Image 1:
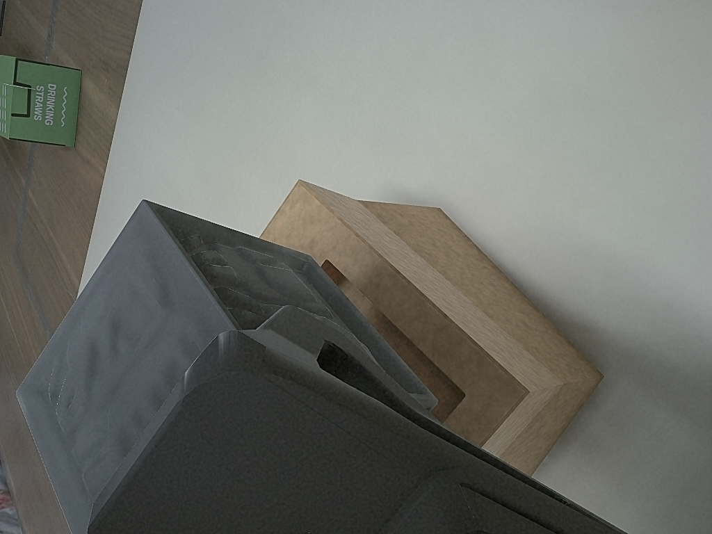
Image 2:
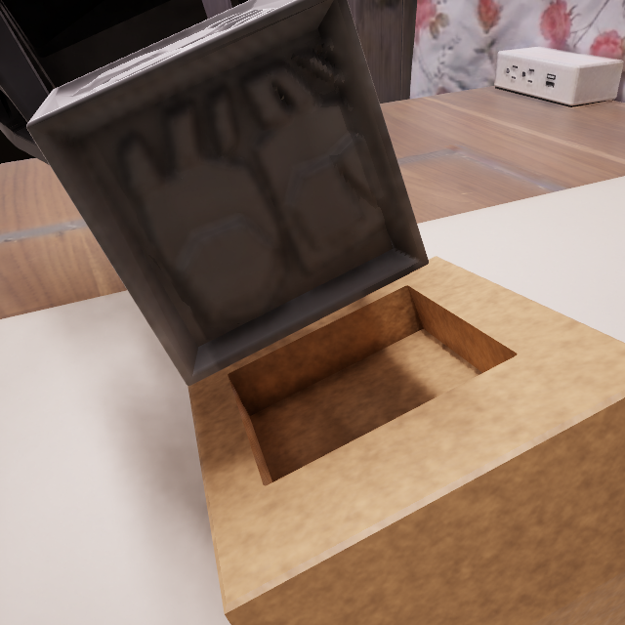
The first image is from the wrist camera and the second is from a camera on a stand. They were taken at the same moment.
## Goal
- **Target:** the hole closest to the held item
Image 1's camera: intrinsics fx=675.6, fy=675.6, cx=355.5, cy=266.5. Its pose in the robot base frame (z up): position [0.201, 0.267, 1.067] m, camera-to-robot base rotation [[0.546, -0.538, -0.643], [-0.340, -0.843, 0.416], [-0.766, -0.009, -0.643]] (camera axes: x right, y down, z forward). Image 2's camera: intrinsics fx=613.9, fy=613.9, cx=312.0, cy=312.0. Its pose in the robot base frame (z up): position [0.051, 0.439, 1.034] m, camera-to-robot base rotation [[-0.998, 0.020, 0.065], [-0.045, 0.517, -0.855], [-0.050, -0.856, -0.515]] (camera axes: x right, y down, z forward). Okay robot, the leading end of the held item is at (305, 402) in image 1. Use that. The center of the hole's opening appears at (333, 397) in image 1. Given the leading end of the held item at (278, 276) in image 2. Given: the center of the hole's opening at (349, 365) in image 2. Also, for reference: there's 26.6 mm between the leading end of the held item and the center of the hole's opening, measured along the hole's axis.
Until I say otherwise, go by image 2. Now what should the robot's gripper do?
Swing the held item's rear end 8 deg farther from the camera, pivoting on its leading end. Move the held item 7.0 mm right and 4.7 mm closer to the camera. Then guide it straight in.
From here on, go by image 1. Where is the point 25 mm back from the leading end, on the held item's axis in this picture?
(233, 397)
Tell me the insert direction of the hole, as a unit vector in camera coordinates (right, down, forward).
[0.50, 0.09, 0.86]
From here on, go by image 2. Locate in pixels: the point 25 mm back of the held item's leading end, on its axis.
(233, 179)
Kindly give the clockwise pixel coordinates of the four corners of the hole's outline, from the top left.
(227, 374), (407, 284), (518, 354), (263, 487)
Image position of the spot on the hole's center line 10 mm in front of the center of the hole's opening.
(334, 331)
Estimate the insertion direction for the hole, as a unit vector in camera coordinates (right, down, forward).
[0.38, 0.85, 0.37]
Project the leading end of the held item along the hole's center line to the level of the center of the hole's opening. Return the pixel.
(320, 369)
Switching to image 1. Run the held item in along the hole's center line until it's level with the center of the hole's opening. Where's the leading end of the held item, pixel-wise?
(358, 394)
